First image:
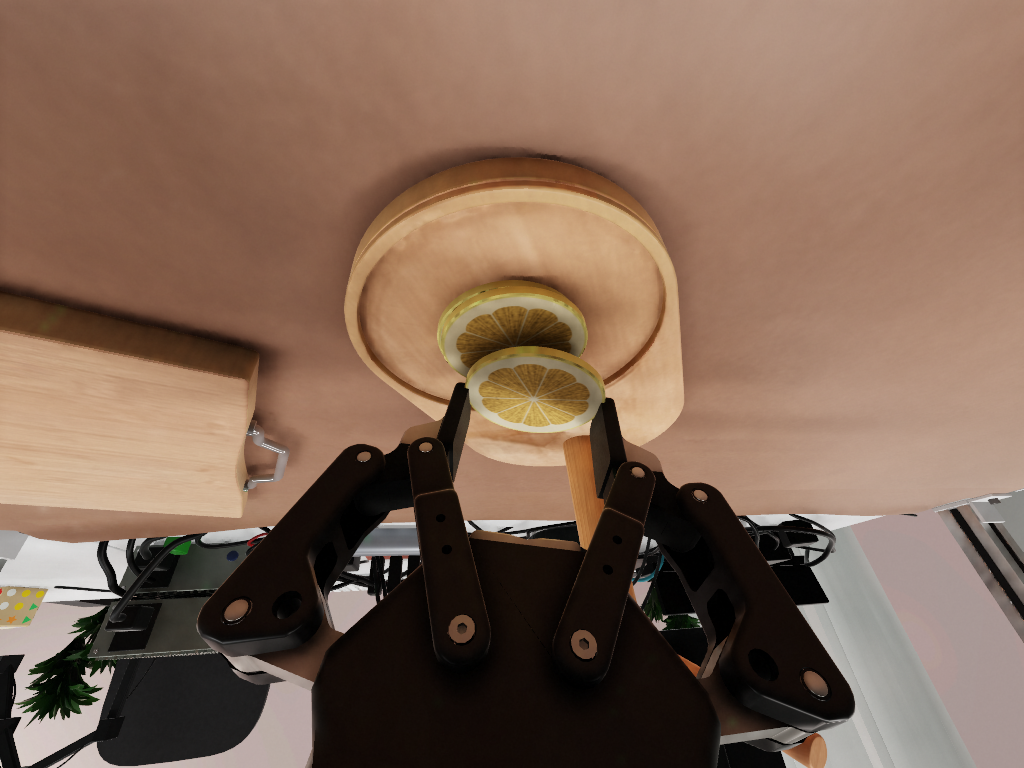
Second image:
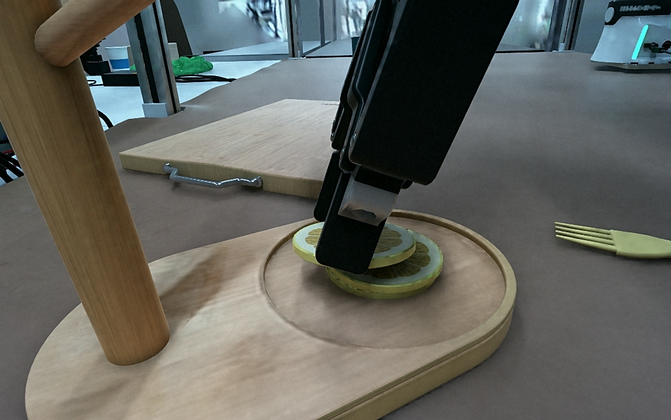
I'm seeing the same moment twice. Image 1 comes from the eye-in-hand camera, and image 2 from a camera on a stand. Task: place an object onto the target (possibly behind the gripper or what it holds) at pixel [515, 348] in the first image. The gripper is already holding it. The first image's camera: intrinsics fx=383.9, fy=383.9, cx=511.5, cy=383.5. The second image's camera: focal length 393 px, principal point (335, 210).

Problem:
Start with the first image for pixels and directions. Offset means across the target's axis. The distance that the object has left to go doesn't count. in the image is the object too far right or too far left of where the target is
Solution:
too far right
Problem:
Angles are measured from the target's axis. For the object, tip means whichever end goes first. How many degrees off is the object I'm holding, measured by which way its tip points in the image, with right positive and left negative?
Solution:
9.5°
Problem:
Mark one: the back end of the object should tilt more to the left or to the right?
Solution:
right
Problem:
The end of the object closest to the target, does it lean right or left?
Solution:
It leans right.
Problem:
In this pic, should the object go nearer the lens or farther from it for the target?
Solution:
Nearer
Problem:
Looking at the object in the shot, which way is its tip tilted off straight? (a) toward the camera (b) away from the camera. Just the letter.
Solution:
b
